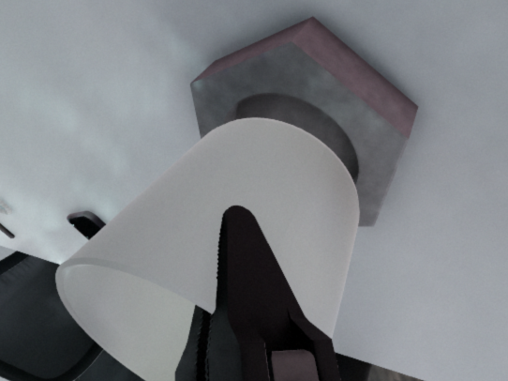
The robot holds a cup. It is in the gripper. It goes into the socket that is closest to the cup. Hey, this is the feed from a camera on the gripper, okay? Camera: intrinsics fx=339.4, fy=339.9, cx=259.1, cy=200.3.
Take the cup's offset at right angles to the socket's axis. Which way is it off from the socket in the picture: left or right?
Right
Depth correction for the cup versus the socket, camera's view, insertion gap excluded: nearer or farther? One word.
farther
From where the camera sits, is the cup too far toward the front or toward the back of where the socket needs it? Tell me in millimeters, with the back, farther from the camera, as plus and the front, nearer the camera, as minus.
-17.2 mm
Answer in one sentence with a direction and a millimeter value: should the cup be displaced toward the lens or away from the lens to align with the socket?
It should be displaced 17.2 mm away from the lens.
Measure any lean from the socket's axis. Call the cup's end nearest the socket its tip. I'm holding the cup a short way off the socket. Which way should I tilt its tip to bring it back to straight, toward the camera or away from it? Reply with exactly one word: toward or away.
toward
